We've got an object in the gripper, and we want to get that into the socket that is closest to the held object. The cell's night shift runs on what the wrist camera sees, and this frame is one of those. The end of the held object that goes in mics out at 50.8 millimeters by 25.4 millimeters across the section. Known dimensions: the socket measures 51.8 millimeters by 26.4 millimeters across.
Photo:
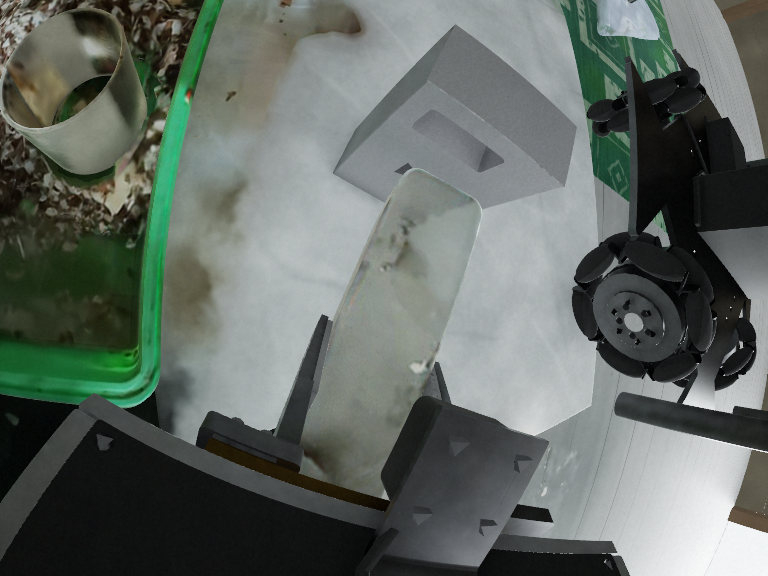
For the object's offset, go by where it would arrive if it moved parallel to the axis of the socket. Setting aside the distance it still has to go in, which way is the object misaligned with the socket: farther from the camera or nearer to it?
Farther
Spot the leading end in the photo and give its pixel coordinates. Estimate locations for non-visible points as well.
[440, 191]
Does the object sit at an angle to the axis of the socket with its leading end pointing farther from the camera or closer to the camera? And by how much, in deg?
Farther, 7°
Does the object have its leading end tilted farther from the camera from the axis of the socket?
Yes
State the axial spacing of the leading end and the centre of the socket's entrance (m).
0.0259 m
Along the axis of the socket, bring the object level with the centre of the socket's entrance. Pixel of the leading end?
[454, 156]
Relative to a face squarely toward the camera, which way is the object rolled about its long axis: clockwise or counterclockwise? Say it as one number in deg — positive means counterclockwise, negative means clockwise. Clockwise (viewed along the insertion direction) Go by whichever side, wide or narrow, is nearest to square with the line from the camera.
-14
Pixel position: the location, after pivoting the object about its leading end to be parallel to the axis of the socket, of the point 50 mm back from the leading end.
[408, 271]
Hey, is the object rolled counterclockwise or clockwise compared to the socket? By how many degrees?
Counterclockwise, 10°
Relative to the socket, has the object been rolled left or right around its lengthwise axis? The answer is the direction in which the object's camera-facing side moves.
Left
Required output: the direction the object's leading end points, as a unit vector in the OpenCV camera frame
[0.36, -0.89, 0.28]
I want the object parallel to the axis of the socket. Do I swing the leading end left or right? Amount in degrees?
Right, 1°
